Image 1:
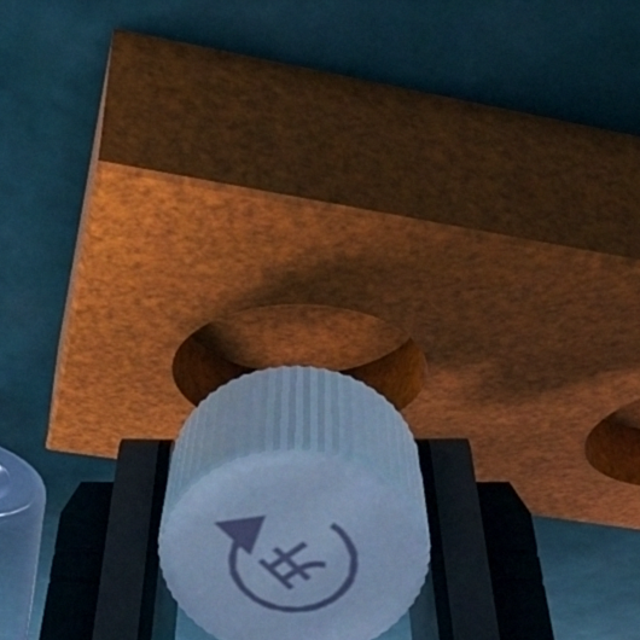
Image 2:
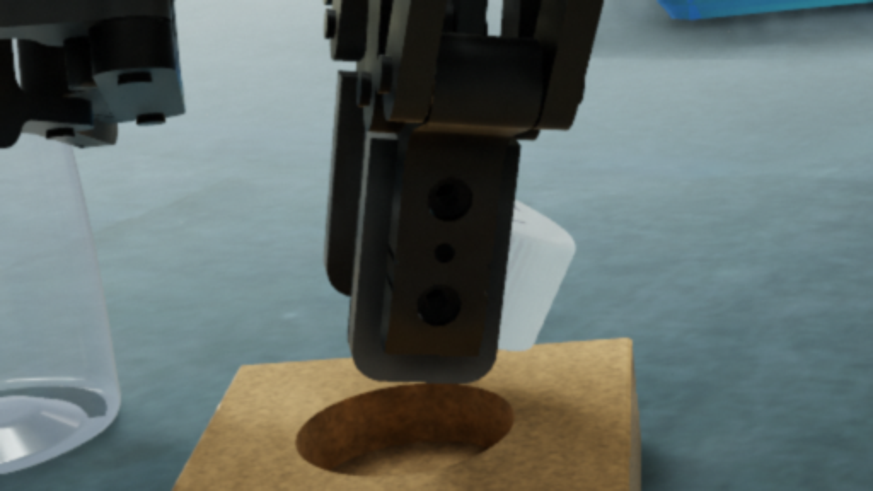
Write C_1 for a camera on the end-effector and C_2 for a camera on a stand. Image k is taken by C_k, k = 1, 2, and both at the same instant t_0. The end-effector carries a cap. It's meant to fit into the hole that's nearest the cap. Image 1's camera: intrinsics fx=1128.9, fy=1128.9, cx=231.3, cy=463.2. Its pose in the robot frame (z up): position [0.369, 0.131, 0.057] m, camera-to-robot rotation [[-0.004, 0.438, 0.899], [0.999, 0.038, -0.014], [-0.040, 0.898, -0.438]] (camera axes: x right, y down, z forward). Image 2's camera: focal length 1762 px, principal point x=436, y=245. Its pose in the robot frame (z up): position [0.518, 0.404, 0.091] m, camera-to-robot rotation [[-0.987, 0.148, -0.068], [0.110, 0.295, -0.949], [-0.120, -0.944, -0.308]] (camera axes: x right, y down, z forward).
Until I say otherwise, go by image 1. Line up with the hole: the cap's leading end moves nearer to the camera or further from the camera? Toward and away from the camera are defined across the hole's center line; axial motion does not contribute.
further
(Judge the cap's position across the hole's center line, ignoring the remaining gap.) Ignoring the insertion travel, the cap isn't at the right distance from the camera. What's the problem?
It's too close to the camera.
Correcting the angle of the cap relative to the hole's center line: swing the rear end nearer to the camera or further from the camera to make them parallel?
further
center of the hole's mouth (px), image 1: x=298, y=376
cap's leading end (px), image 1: x=295, y=473
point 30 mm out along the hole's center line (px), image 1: x=295, y=573
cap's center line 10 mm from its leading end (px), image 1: x=294, y=519
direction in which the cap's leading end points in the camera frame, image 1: [0.06, -0.55, 0.83]
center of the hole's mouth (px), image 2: x=404, y=427
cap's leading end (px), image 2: x=442, y=306
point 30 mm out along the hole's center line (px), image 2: x=381, y=255
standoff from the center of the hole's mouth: 20 mm
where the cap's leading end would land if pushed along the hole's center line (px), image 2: x=456, y=417
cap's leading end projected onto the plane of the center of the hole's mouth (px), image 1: x=297, y=343
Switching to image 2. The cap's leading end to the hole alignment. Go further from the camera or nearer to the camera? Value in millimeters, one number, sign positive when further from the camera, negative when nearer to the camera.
-1
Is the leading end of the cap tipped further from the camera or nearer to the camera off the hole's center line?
nearer
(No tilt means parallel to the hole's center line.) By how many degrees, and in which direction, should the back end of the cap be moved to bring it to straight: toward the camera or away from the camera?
4°, toward the camera
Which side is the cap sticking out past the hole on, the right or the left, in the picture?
right
